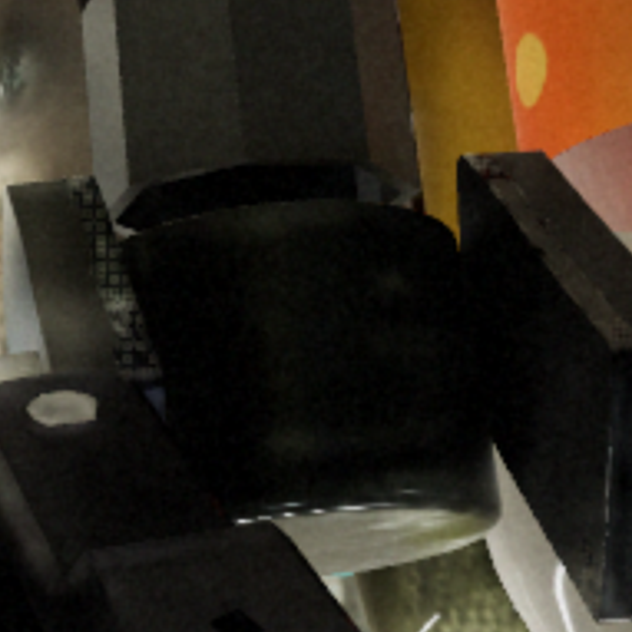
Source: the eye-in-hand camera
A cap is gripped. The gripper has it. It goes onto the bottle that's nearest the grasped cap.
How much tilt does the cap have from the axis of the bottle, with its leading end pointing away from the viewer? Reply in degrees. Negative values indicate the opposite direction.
1
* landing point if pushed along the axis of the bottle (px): (253,195)
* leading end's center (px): (261,264)
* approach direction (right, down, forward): [-0.04, -0.93, 0.37]
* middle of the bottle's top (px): (255,207)
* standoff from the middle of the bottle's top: 6 mm

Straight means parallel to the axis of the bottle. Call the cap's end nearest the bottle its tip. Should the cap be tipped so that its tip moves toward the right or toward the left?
Its tip should move toward the right.

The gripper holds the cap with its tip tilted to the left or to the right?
The tip is tilted to the left.
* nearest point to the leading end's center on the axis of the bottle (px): (263,275)

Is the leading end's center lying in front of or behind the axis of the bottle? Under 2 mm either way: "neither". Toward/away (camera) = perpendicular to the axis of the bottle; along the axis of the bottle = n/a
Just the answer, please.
in front
